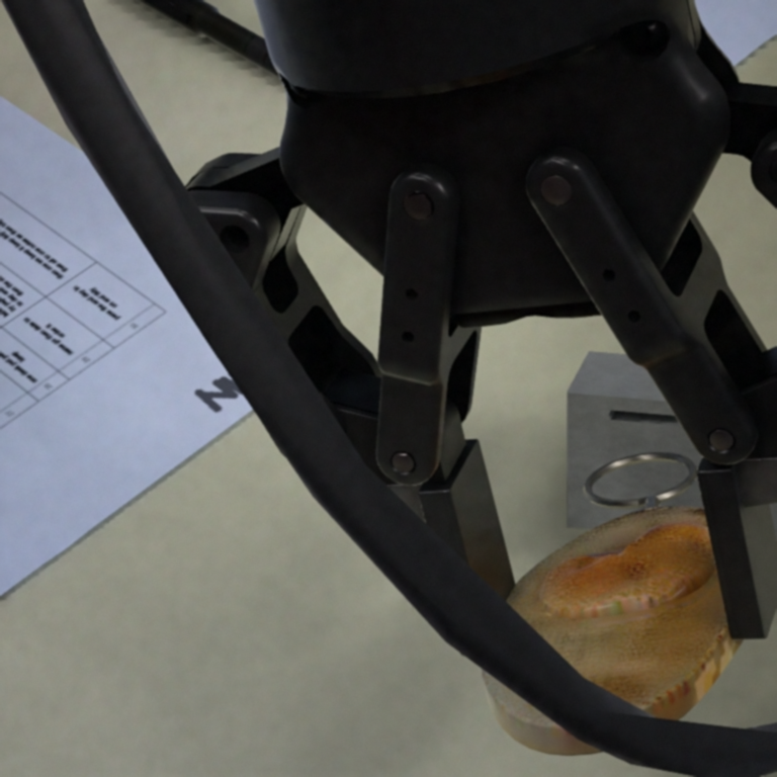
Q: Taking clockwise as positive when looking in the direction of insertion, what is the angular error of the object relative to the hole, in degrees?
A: -11°

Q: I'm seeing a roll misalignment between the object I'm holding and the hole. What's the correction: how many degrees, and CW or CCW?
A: 11° CW

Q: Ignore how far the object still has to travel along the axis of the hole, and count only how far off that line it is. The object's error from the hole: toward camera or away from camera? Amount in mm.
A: Away from camera, 4 mm.

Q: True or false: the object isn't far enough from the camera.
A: False
